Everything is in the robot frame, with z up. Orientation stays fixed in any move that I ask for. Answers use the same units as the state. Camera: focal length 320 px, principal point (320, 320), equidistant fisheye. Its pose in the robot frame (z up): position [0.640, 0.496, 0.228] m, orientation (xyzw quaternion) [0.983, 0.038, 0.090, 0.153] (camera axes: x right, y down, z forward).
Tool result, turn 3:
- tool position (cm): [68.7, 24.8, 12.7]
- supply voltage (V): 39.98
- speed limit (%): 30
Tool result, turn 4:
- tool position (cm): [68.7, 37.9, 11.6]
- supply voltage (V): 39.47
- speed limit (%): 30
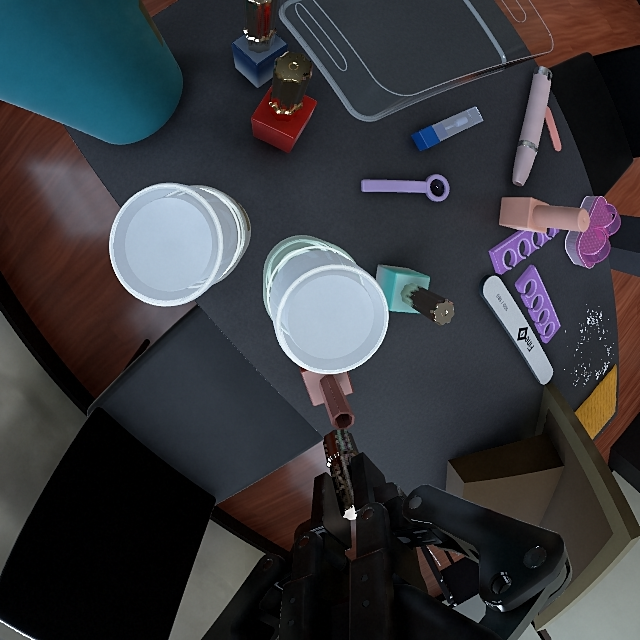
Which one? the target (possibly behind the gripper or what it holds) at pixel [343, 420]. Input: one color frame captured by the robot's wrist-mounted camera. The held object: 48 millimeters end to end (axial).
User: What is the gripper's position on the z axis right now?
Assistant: 11.6 cm
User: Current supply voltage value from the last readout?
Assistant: 39.47 V
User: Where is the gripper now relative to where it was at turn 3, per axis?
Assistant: [0.0, 13.1, -1.1]
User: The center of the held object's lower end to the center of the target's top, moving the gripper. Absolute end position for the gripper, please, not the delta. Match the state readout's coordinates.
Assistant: [69.0, 38.8, 11.1]
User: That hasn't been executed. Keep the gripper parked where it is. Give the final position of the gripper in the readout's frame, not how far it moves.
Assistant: [68.7, 37.9, 11.6]
